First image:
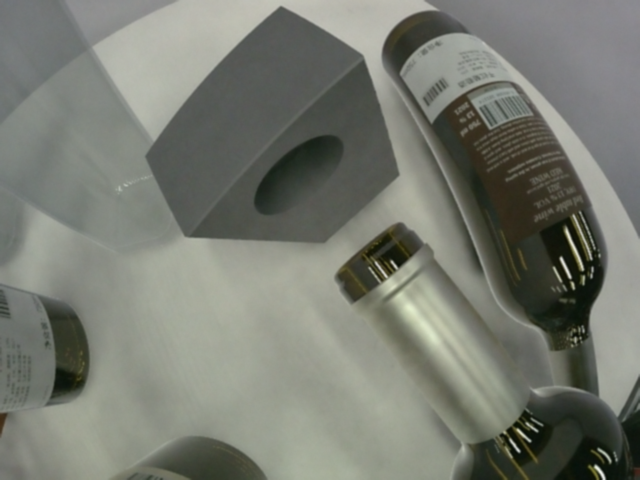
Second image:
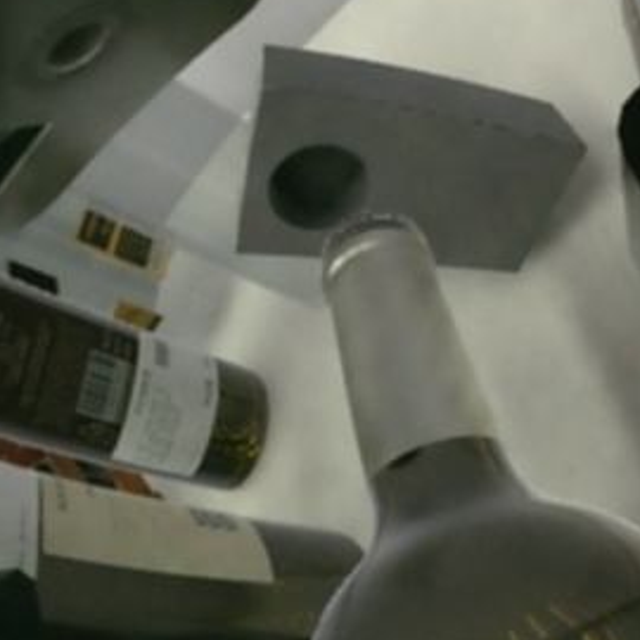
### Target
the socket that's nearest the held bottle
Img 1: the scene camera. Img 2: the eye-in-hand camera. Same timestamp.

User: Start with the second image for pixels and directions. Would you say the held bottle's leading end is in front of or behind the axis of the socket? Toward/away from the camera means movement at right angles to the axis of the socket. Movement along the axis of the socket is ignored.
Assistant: Behind
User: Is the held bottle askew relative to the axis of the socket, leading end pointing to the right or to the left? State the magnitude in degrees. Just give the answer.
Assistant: Left, 1°
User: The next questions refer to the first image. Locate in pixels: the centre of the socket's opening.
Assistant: (301, 177)
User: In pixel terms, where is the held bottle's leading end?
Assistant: (366, 248)
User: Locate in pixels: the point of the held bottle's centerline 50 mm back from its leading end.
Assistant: (464, 373)
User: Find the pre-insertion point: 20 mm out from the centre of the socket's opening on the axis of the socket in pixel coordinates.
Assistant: (347, 231)
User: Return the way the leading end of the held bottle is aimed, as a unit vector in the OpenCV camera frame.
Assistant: [-0.61, -0.76, 0.21]
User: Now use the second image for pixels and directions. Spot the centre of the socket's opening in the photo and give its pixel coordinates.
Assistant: (318, 189)
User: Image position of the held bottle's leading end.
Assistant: (371, 248)
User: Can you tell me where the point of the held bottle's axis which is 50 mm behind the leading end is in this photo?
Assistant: (416, 402)
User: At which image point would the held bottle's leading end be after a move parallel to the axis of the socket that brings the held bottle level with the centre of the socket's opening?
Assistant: (357, 194)
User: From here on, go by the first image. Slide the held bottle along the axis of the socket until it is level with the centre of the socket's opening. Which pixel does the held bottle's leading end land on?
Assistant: (315, 187)
